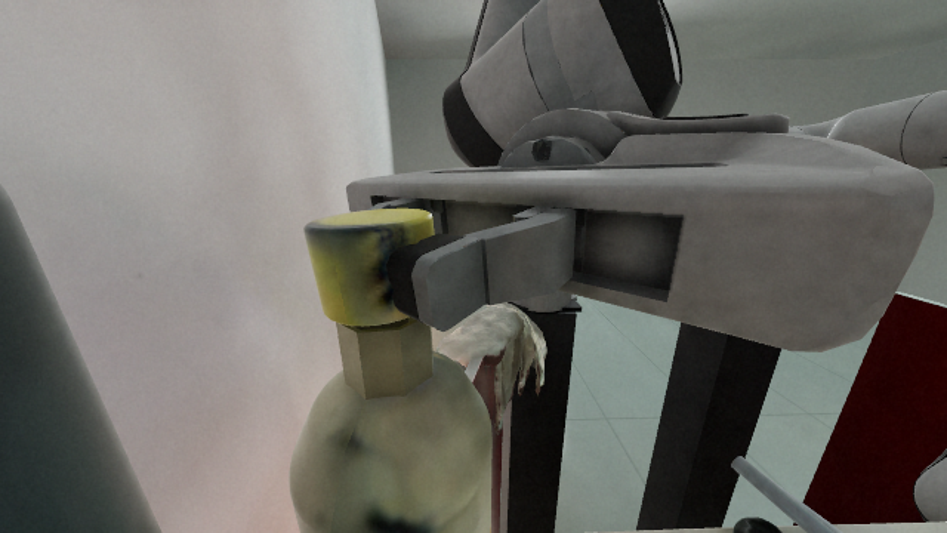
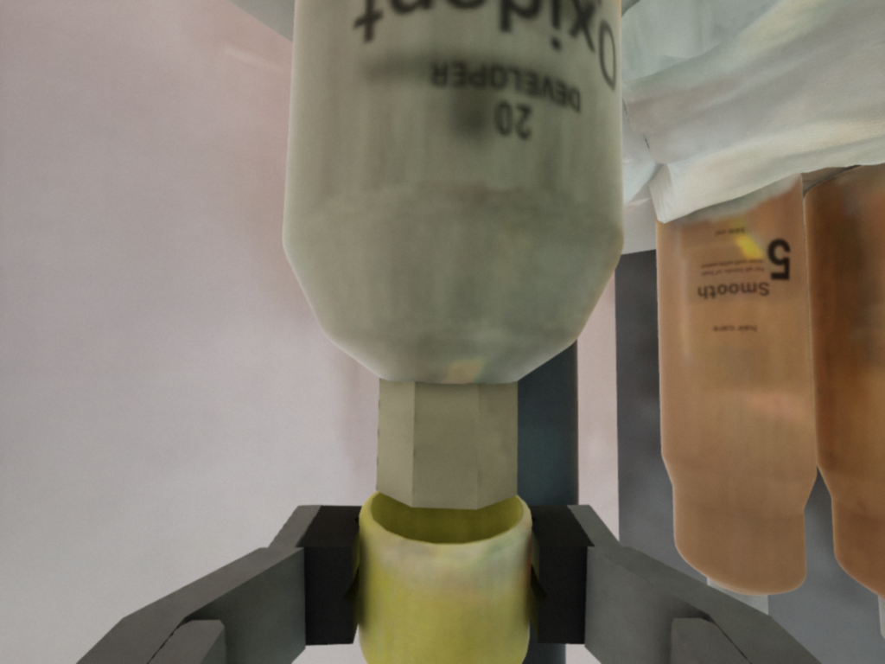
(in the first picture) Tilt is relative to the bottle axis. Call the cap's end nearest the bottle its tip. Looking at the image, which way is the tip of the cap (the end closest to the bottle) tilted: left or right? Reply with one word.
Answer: right
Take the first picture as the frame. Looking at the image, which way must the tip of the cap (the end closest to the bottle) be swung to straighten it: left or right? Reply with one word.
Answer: left
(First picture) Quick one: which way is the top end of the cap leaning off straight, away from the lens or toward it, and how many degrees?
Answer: Toward the lens, 2°
